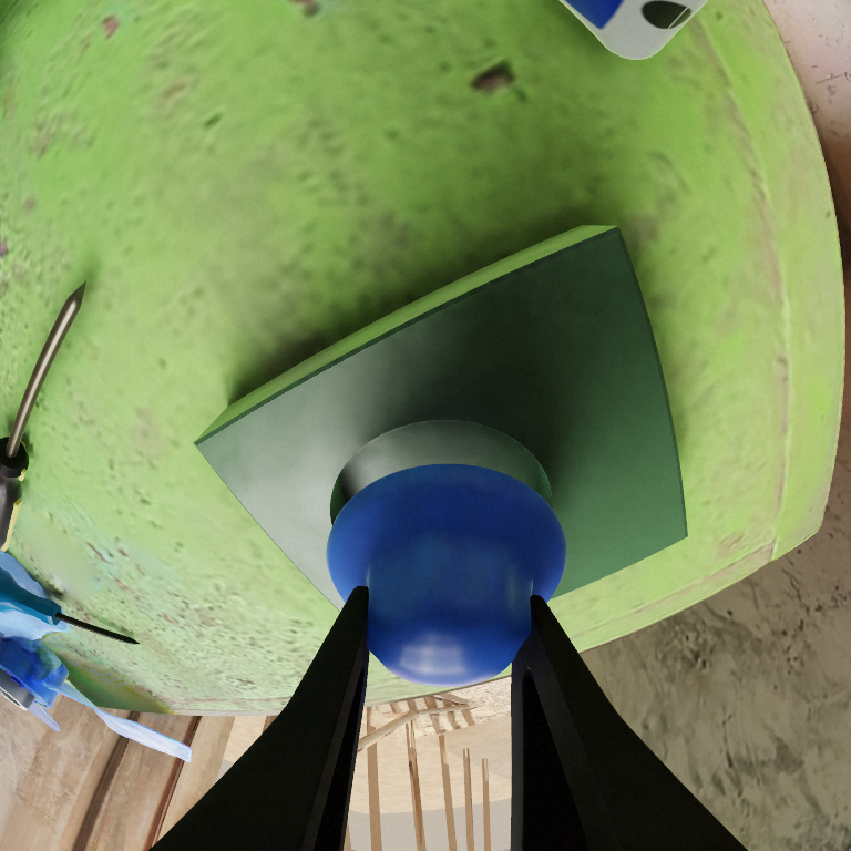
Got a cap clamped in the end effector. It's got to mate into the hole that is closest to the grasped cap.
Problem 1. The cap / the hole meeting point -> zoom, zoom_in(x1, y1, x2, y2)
zoom_in(220, 340, 690, 810)
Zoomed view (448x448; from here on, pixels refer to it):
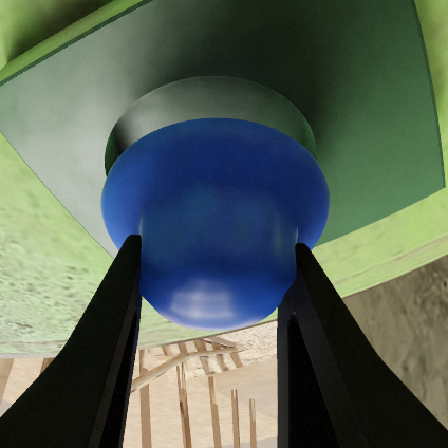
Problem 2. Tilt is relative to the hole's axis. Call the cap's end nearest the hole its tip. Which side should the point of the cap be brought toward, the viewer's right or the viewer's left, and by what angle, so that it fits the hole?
The viewer's left, 2°
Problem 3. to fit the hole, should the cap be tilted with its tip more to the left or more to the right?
left
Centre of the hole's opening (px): [211, 172]
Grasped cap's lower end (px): [215, 213]
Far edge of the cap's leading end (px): [219, 277]
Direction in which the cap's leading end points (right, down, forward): [0.04, -0.45, 0.89]
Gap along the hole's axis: 16.3 mm
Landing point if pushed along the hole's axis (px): [212, 172]
